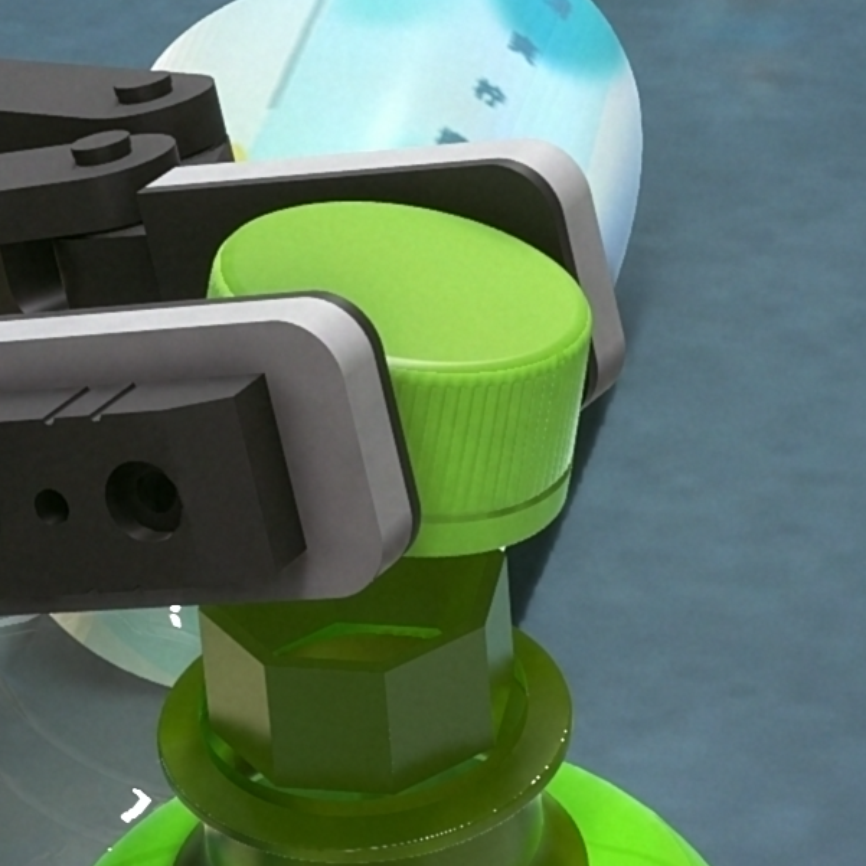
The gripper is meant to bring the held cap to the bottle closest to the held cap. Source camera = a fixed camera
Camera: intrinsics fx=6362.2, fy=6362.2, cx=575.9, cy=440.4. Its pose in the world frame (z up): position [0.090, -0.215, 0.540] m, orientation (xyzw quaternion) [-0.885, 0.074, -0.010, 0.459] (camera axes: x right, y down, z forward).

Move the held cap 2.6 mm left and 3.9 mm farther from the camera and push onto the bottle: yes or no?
No. Swing the held cap's back end 13° left and 7° closer to the camera, pivoting on its lower end. Then make that move, and push it straight on.
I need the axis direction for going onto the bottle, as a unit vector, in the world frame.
[0.00, 0.00, -1.00]
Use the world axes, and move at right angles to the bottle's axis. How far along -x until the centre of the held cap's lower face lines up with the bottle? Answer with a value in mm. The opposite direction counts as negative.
+2.3
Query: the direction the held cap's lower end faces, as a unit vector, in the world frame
[-0.23, -0.11, -0.97]
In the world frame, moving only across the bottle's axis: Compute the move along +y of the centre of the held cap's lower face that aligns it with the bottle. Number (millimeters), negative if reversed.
+4.1
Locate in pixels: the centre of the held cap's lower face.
(374, 462)
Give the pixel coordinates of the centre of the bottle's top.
(351, 581)
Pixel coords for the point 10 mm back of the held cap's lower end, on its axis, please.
(393, 348)
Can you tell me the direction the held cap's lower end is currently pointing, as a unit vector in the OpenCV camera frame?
[-0.16, 0.88, 0.45]
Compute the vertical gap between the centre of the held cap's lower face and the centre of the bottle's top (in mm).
14.1
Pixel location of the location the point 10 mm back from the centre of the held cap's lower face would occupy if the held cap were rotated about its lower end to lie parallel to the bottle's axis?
(365, 356)
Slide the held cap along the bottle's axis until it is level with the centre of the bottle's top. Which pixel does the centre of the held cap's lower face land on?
(386, 607)
